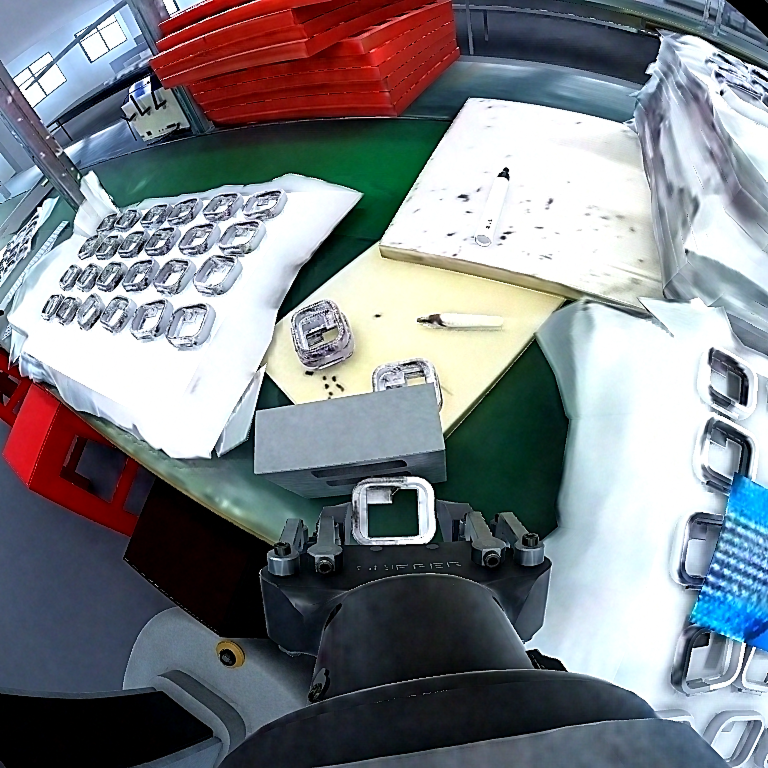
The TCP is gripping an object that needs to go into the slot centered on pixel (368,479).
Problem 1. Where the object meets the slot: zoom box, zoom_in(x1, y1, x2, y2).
zoom_in(270, 380, 500, 610)
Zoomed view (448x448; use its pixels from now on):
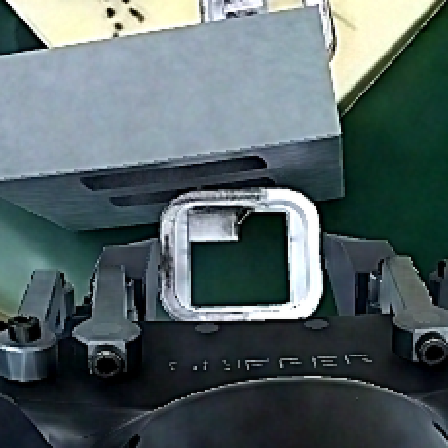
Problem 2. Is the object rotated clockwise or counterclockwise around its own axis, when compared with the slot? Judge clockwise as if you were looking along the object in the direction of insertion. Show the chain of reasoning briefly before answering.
Across its leading end, its midline runs from (179, 189) to (296, 187)
Matched to the slot, that would run from (181, 191) to (296, 185)
So it's rolled about 11° clockwise
So: Clockwise
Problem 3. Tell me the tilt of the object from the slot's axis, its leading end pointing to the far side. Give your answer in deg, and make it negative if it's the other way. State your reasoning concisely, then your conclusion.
If it were straight, the object would be seen about 77° from end-on
It's seen about 79° from end-on
Its rear end leans 79 - 77 = 2° to the far side, so its leading end points to the near side
So: -2
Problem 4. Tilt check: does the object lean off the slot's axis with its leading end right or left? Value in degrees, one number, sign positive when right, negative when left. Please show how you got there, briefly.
Leading end at (238, 188)
30 mm back along its center line: (241, 284)
If it were straight, that would be at (248, 283)
The difference has a component of 7.5 px left
At about 3.31 px/mm, that's 7.5 / 3.31 = 2.3 mm
Its rear end leans asin(2.3 / 30) = 4° that way, so its leading end points right
So: 4
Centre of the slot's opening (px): (191, 193)
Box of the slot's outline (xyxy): [103, 176, 277, 207]
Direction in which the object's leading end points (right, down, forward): [-0.02, -0.91, 0.41]
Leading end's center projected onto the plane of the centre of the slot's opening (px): (237, 180)
